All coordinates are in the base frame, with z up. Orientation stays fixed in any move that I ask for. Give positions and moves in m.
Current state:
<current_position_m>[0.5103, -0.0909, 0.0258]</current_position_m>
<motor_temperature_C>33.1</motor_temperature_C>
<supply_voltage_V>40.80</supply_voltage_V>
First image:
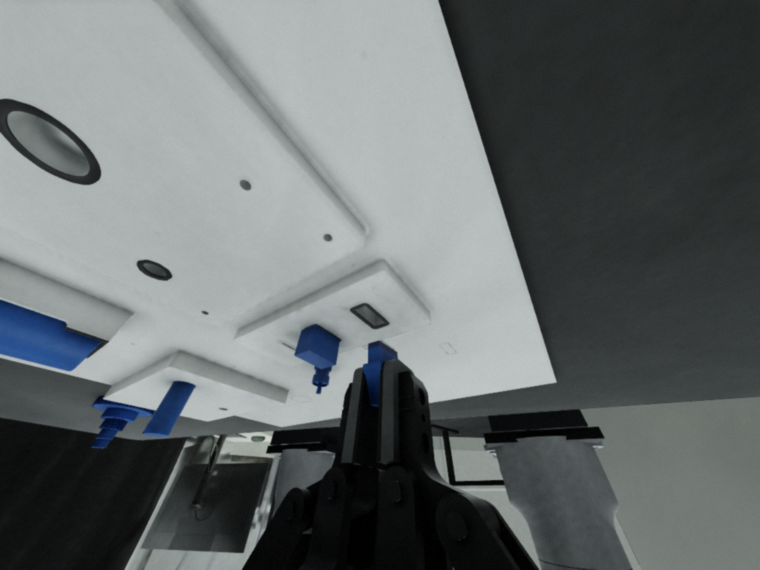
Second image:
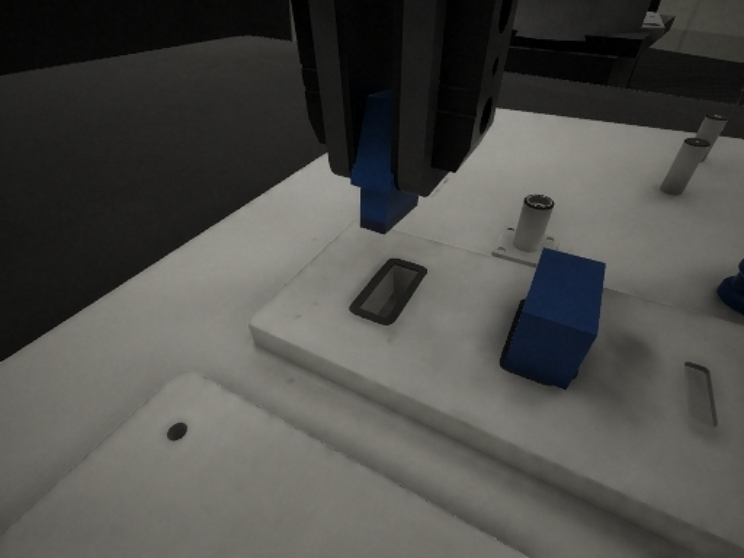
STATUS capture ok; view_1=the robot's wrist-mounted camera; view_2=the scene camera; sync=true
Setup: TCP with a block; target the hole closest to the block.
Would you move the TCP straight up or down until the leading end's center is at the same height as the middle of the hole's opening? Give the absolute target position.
[0.5103, -0.0909, 0.0097]
